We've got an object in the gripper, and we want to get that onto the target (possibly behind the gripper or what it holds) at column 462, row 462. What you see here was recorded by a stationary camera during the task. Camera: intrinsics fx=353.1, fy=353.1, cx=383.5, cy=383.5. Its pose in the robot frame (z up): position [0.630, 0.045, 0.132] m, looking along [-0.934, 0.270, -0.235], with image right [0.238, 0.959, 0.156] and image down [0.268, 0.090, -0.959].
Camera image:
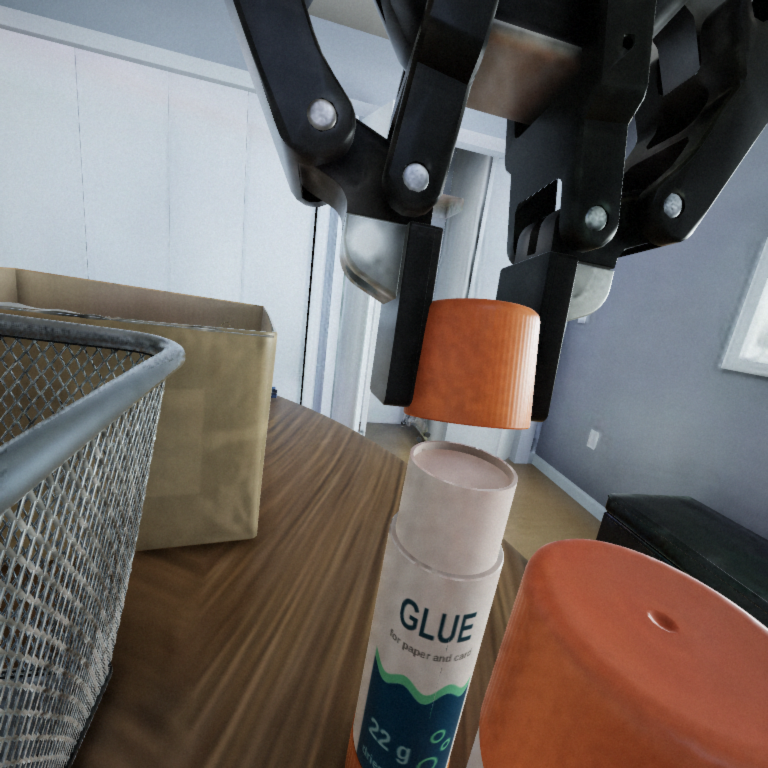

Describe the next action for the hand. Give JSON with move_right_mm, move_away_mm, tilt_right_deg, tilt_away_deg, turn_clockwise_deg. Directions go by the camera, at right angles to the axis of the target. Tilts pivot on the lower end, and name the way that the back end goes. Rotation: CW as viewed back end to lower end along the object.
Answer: {"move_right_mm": 1.8, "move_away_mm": -2.8, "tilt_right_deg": 6, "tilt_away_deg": -12, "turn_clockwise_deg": 0}
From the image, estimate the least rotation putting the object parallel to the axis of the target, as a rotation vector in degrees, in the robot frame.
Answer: [1, 14, 0]
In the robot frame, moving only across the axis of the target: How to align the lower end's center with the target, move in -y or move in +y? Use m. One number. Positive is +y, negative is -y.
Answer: 0.000
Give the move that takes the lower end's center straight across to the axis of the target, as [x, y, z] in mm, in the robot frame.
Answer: [3.3, 0.1, 0.0]
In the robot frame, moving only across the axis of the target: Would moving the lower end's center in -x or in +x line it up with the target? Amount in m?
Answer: +x, 0.003 m
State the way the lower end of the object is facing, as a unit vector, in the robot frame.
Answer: [0.24, -0.01, -0.97]
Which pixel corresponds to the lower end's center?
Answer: (464, 419)
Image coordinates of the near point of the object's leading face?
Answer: (460, 424)
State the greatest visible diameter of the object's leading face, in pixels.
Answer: 127 px
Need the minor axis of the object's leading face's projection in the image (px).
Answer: 10 px
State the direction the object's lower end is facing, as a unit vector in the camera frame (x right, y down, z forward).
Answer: [-0.11, 0.99, 0.00]
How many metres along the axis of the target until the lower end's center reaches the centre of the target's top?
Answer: 0.009 m
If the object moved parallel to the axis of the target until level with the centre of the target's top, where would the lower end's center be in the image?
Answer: (456, 455)
